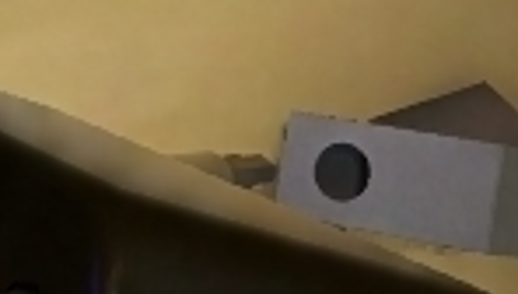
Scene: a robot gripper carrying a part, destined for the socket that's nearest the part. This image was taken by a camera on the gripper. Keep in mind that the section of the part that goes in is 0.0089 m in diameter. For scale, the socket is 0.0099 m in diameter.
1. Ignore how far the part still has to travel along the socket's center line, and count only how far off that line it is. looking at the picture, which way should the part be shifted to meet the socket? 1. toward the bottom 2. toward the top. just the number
2
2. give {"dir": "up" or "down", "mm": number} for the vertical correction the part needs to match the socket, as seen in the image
{"dir": "up", "mm": 1.4}
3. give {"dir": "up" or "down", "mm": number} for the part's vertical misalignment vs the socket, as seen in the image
{"dir": "down", "mm": 1.4}
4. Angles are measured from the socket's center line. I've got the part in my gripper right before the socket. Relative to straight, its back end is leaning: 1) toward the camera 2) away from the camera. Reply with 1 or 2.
2
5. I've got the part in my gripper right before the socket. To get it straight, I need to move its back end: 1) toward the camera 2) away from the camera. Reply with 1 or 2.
1
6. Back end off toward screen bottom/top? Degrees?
Toward screen bottom, 8°
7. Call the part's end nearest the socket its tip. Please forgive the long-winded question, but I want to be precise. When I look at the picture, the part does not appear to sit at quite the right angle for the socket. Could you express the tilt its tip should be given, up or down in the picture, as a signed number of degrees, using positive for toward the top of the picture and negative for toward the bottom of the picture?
-8°
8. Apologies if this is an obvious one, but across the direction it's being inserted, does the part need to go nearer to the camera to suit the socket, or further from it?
nearer
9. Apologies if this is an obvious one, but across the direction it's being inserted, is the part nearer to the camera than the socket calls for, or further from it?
further
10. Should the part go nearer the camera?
Yes
